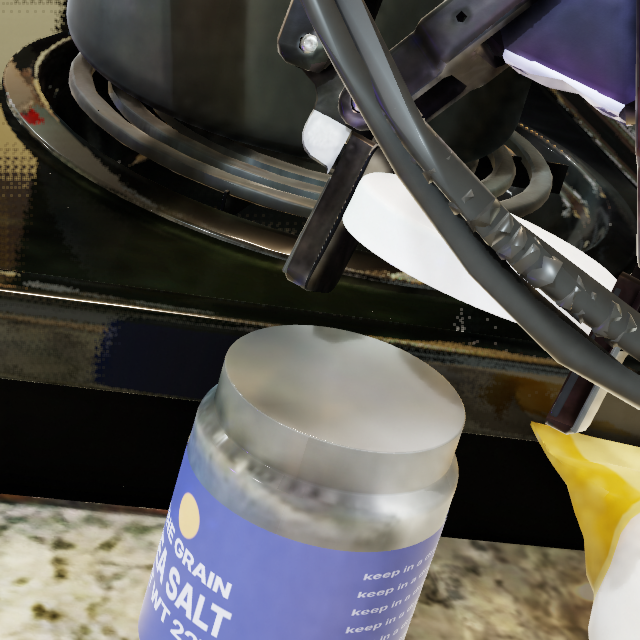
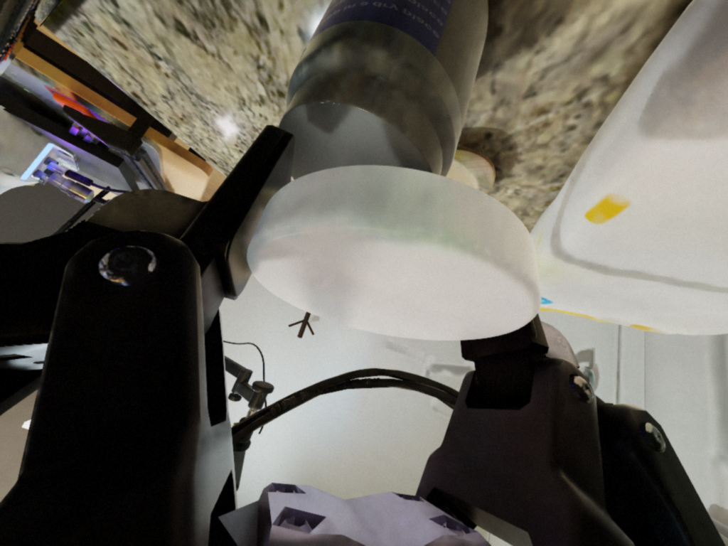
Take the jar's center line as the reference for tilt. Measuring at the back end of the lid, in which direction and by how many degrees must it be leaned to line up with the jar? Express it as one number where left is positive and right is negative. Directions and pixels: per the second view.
+5°
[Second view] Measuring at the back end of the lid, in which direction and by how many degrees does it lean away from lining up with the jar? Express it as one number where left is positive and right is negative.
-5°
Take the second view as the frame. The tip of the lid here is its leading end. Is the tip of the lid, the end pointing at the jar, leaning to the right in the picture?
No
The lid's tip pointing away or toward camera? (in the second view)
away
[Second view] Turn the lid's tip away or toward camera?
toward
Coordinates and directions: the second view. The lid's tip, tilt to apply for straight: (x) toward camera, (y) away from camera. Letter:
x
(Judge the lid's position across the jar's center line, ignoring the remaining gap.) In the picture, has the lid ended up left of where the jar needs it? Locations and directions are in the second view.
No
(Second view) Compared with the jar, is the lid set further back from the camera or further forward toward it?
Further forward
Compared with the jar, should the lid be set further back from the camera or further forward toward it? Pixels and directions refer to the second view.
Further back
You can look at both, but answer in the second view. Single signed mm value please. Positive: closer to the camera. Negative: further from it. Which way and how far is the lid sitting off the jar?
14.3
